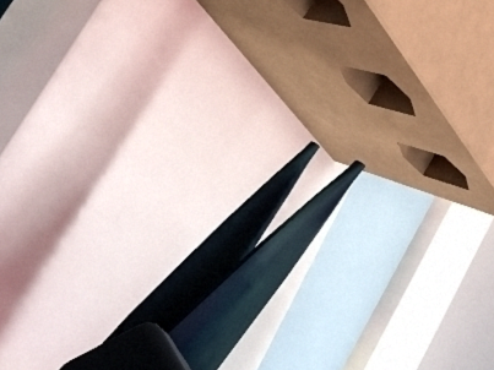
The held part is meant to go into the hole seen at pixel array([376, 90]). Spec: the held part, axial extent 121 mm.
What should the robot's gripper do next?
Tilt the held part's back end 8 deg right, pivoting on its leading end. Move the held part 9.1 mm farther from the camera. Then slide it straight in.

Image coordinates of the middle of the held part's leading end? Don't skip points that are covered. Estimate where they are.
(338, 152)

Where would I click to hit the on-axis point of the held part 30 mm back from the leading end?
(196, 316)

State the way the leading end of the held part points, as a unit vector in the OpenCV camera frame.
[0.66, -0.68, 0.32]

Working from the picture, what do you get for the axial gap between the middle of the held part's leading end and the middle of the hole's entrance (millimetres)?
14.8 mm

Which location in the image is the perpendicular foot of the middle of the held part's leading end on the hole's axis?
(329, 166)

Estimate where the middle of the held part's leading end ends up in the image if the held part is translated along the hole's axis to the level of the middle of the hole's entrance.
(388, 71)

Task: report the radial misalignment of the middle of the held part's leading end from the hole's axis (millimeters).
9.1 mm
